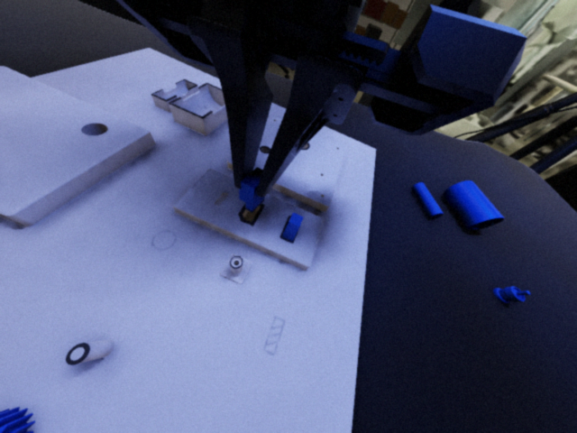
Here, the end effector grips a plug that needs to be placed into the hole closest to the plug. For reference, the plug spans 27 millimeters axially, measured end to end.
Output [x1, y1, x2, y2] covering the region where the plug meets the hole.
[200, 150, 300, 250]
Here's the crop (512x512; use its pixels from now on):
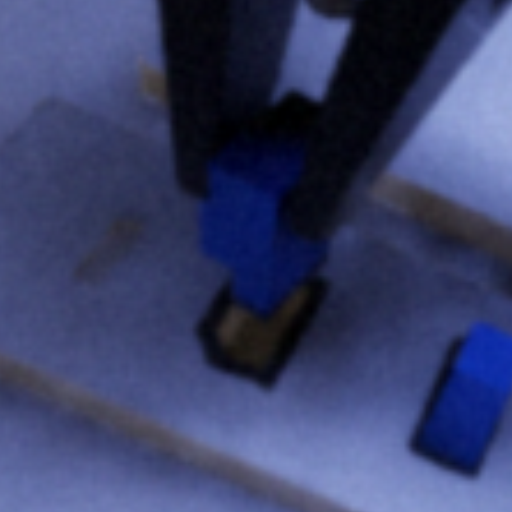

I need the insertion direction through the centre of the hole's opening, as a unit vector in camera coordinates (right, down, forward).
[-0.23, 0.51, 0.83]

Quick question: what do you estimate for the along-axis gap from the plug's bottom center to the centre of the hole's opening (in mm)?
10.5

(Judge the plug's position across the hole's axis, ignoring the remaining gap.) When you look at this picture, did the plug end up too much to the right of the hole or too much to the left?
right

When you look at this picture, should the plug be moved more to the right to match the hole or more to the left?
left

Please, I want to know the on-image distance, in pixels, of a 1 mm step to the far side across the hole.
5.1

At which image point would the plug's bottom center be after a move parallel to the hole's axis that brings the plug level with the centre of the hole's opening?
(272, 316)

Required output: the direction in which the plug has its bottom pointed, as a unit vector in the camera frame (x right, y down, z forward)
[-0.20, 0.65, 0.73]

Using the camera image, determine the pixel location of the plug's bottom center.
(276, 280)

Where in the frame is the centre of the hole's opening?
(262, 315)

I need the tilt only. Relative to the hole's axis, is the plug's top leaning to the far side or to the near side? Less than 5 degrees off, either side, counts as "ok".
Far side

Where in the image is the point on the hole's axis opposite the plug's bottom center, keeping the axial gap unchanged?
(265, 279)

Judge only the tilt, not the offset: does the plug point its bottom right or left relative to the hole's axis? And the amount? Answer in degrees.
2 degrees right
